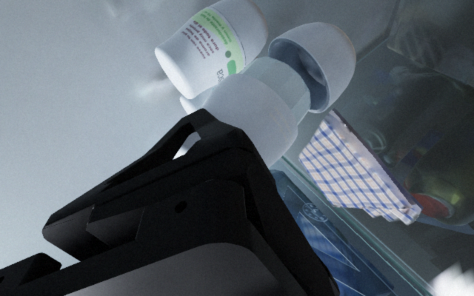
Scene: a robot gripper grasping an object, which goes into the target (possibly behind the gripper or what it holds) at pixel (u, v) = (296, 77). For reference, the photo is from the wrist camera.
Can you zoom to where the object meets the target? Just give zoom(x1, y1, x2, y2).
zoom(180, 10, 340, 170)
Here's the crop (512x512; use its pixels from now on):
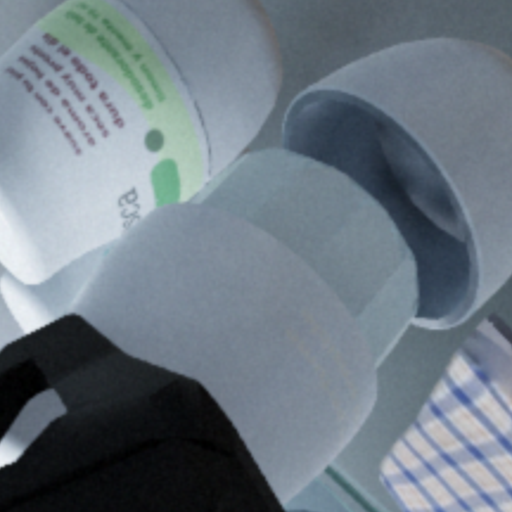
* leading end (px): (314, 251)
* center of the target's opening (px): (373, 216)
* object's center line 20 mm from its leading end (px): (253, 320)
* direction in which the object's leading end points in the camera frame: [0.62, -0.71, 0.34]
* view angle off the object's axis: 55°
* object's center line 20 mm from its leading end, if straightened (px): (235, 311)
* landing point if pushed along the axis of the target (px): (364, 213)
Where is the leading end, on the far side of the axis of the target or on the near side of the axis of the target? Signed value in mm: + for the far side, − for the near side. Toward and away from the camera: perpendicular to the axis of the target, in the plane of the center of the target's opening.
2.3
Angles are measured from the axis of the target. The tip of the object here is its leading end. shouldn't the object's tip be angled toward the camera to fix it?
yes
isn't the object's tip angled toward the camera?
no
